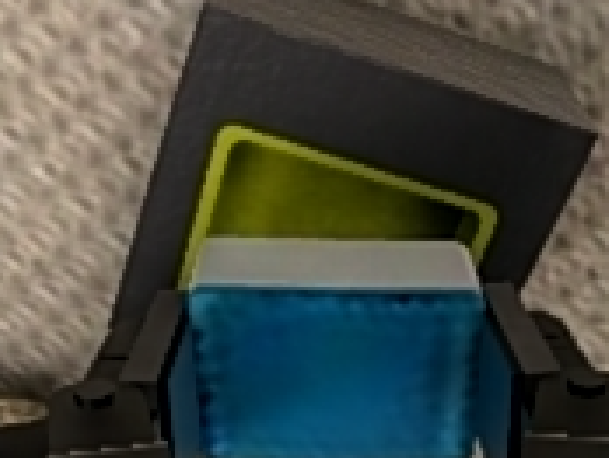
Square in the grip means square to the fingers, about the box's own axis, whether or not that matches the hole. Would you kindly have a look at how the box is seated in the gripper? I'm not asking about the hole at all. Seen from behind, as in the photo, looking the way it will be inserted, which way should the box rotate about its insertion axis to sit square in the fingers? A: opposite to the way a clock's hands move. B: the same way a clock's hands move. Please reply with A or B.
A

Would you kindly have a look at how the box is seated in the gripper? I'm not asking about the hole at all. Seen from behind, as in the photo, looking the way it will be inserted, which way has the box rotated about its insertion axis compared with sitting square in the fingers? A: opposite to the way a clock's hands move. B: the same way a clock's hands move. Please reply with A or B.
B

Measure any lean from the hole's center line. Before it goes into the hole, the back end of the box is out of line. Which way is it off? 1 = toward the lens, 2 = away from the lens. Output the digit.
1

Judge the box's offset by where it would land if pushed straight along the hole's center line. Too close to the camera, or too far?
Too far.

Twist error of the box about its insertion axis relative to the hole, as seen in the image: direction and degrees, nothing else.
counterclockwise 17°
